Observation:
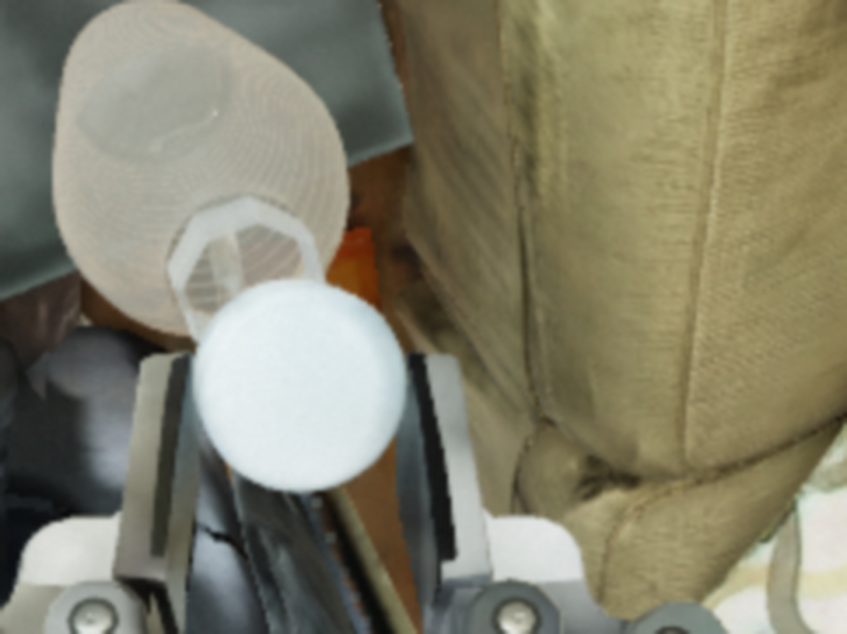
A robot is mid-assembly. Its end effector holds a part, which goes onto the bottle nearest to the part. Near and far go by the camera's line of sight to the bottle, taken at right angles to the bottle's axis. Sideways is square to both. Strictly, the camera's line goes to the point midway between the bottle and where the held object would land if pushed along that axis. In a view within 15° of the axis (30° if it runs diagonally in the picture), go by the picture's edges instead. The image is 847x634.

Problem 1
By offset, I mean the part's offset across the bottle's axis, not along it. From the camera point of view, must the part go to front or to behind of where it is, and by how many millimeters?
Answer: To front, 11.8 mm
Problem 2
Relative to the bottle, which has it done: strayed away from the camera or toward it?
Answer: away
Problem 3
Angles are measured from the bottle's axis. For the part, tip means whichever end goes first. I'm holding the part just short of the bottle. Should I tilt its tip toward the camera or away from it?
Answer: Toward the camera.
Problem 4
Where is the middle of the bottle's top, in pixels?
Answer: (252, 289)
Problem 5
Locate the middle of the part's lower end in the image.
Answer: (289, 376)
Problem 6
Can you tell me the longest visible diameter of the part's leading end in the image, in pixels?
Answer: 195 px
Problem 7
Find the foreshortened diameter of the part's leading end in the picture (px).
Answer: 186 px
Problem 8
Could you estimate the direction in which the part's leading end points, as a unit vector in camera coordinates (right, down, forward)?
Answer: [-0.22, -0.03, 0.97]
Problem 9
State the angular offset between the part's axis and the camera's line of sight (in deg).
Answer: 16 deg
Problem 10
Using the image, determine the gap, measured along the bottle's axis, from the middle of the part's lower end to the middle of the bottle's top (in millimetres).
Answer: 8.6 mm
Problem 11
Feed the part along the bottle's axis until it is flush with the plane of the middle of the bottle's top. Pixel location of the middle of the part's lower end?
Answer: (277, 350)
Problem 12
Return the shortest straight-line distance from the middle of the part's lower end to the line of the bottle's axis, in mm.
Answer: 11.8 mm
